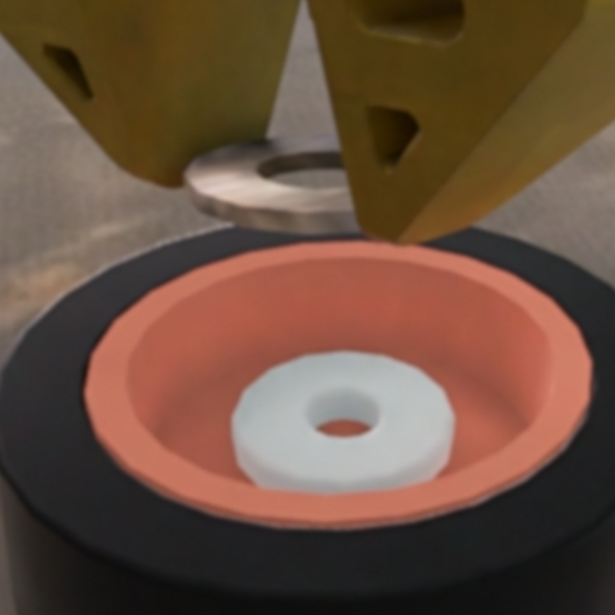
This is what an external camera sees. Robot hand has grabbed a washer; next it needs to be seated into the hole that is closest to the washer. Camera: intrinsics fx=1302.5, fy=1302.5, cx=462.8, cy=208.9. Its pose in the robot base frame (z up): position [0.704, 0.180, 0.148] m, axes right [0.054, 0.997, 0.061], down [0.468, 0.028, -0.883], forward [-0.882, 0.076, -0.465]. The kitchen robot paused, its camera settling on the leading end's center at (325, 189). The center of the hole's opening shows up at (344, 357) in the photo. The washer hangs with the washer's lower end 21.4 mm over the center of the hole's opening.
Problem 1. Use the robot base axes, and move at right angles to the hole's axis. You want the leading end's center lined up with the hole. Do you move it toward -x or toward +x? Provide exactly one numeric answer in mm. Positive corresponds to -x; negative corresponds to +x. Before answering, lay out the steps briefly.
Move to the right ≈ 2.2 mm, along [-0.02, 1.00, 0.00]
Move away from the viewer ≈ 2.7 mm, along [-1.00, -0.02, 0.00]
x: 2.2 × -0.02 + 2.7 × -1.0 = -2.7 mm
So: 2.7
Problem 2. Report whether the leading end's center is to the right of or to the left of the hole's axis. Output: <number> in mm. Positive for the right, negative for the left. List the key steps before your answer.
Leading end at (325, 189), hole at (344, 357)
Gap along the axis ≈ 21.4 mm
Pushed straight in, it lands at (323, 372)
Its miss has a component of 21.4 px to the left
Scale that way ≈ 9.57 px/mm
Offset = 21.4 / 9.57 = 2.2 mm
So: -2.2
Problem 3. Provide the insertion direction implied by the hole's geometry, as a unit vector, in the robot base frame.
[0.00, 0.00, -1.00]
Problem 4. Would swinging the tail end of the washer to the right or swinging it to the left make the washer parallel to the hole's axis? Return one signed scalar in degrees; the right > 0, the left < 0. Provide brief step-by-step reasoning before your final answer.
Leading end at (325, 189)
10 mm back along its center line: (324, 87)
If it were straight, that would be at (326, 93)
The difference has a component of 2.9 px to the left
At about 10.77 px/mm, that's 2.9 / 10.77 = 0.3 mm
Its tail end leans asin(0.3 / 10) = 2° that way, so its leading end points to the right
So: 2
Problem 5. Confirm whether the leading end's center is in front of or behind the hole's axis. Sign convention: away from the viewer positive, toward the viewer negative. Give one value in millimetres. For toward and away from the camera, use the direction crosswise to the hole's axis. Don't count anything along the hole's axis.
-2.7
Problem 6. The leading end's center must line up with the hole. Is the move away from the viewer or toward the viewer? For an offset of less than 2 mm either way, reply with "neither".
Away
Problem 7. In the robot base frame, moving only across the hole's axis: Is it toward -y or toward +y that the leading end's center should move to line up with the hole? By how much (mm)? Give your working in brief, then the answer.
Move to the right ≈ 2.2 mm, along [-0.02, 1.00, 0.00]
Move away from the viewer ≈ 2.7 mm, along [-1.00, -0.02, 0.00]
y: 2.2 × 1.0 + 2.7 × -0.02 = 2.1 mm
So: 2.1 mm +y
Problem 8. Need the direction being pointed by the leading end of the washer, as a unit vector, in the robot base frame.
[0.17, 0.03, -0.99]
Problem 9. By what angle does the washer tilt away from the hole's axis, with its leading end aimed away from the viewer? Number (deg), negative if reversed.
-10
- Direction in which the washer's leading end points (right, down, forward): [-0.02, 0.95, 0.31]
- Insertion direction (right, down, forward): [-0.06, 0.88, 0.46]
